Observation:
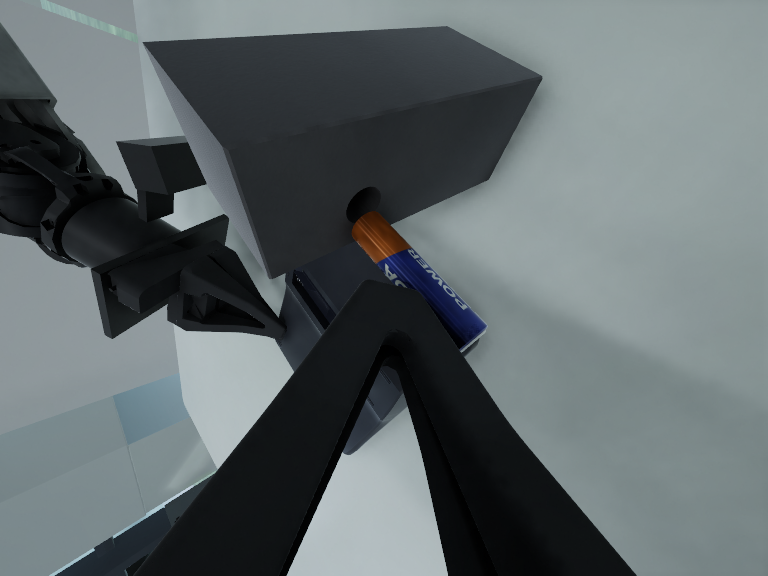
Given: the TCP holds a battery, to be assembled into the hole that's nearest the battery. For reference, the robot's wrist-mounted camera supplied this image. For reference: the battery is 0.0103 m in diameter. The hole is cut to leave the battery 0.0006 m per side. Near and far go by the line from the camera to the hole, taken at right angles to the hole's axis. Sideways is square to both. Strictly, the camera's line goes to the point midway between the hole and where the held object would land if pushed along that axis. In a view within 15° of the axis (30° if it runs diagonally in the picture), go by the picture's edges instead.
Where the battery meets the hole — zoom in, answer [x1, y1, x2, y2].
[290, 160, 450, 320]
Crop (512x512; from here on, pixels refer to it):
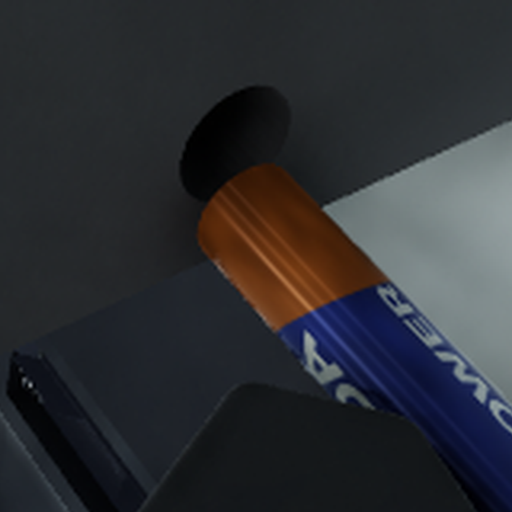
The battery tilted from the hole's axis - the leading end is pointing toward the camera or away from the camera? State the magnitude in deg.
Toward, 0.4°
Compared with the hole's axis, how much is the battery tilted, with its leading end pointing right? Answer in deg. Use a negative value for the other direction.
0.5
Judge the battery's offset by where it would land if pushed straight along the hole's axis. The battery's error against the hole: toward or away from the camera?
Away
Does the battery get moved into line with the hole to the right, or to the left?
right
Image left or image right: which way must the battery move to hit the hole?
Image right
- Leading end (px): (235, 201)
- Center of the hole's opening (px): (236, 146)
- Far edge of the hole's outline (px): (262, 174)
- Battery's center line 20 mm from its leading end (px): (374, 353)
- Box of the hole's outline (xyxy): [179, 85, 290, 201]
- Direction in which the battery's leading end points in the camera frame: [-0.61, -0.71, 0.35]
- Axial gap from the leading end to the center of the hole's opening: 0.0 mm
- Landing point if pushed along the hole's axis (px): (235, 201)
